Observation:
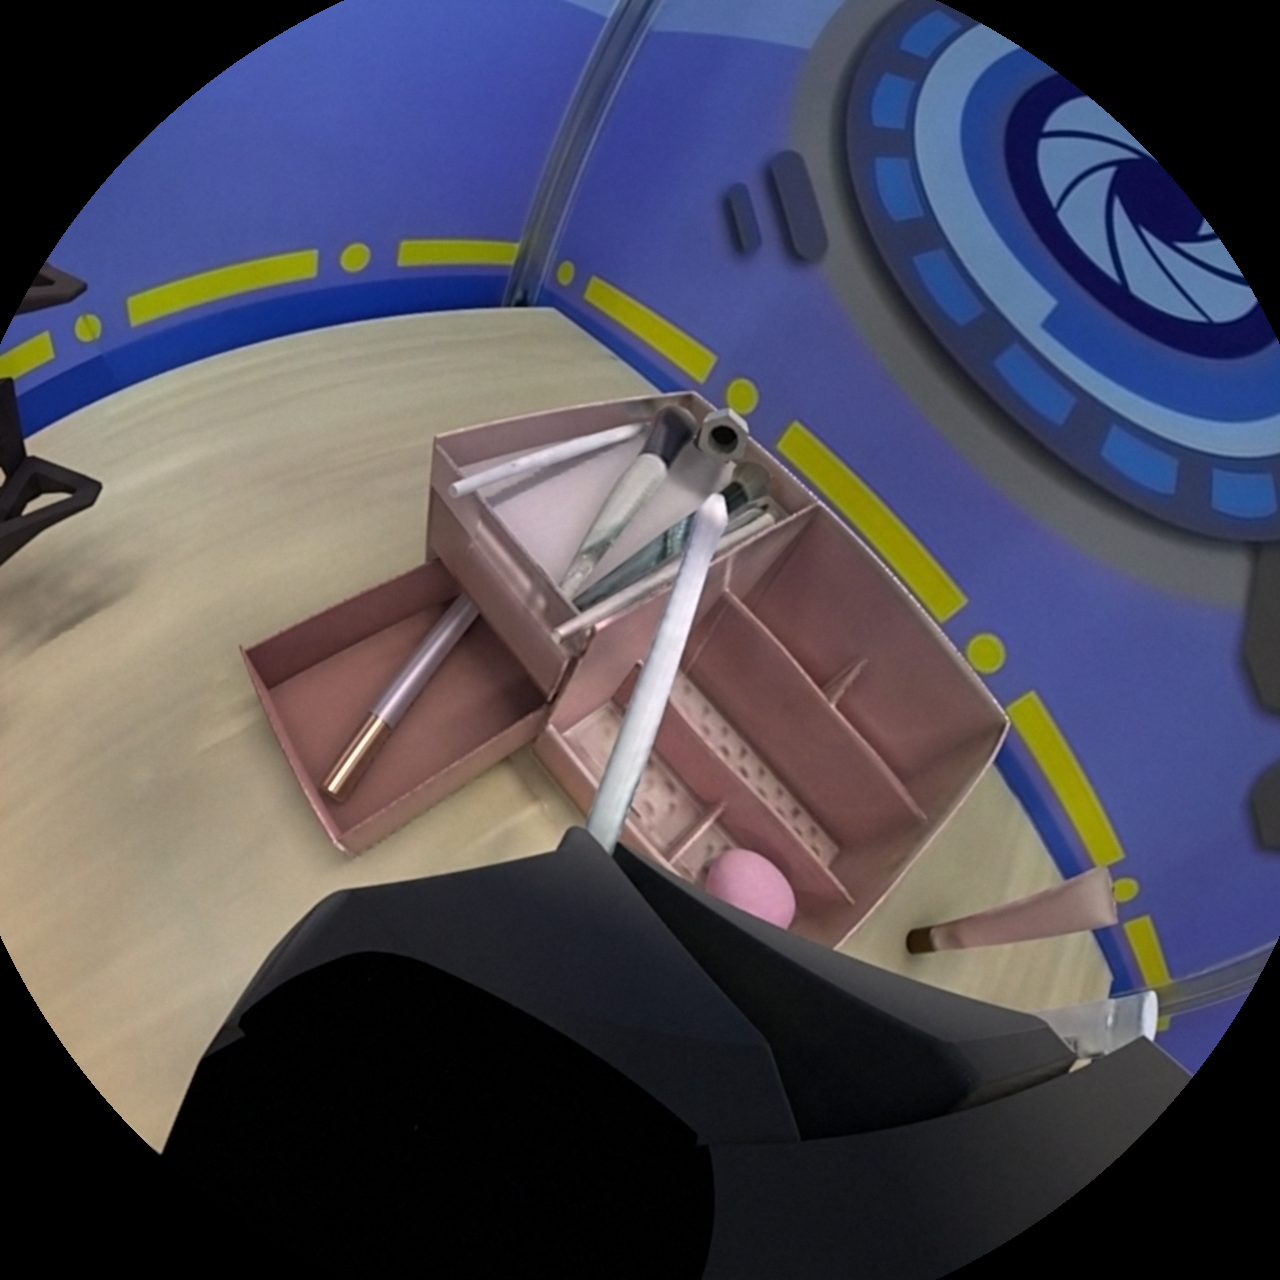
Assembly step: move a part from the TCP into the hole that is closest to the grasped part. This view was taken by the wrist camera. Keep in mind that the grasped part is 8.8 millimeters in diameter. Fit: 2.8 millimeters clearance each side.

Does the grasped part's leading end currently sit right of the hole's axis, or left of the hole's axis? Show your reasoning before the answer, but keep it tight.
Leading end at (717, 498), hole at (722, 439)
Gap along the axis ≈ 94.6 mm
Pushed straight in, it lands at (724, 447)
Its miss has a component of 2.0 px right
Scale that way ≈ 2.18 px/mm
Offset = 2.0 / 2.18 = 0.9 mm
Answer: Right
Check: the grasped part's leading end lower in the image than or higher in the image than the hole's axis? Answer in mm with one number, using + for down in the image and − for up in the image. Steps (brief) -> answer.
Leading end at (717, 498), hole at (722, 439)
Gap along the axis ≈ 94.6 mm
Pushed straight in, it lands at (724, 447)
Its miss has a component of 6.9 px down in the image
Scale that way ≈ 2.1 px/mm
Offset = 6.9 / 2.1 = 3.3 mm
Answer: +3.3
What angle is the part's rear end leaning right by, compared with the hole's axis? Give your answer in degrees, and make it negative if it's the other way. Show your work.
Leading end at (717, 498)
50 mm back along its center line: (666, 649)
If it were straight, that would be at (706, 568)
The difference has a component of 38.7 px left
At about 4.99 px/mm, that's 38.7 / 4.99 = 7.8 mm
Its rear end leans asin(7.8 / 50) = 9° that way, so its leading end points right
Answer: -9
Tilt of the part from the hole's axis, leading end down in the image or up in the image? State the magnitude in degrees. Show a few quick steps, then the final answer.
Leading end at (717, 498)
50 mm back along its center line: (666, 649)
If it were straight, that would be at (706, 568)
The difference has a component of 97.5 px down in the image
At about 4.4 px/mm, that's 97.5 / 4.4 = 22.2 mm
Its rear end leans asin(22.2 / 50) = 26° that way, so its leading end points up in the image
Answer: 26 deg up
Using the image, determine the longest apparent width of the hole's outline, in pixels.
31
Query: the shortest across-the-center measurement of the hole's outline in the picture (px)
29
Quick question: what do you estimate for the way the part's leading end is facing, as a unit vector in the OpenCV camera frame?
[0.31, -0.82, 0.48]
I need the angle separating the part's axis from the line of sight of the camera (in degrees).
43
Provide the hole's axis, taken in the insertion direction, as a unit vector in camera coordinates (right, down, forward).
[0.18, -0.52, 0.83]
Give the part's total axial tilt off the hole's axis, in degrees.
28
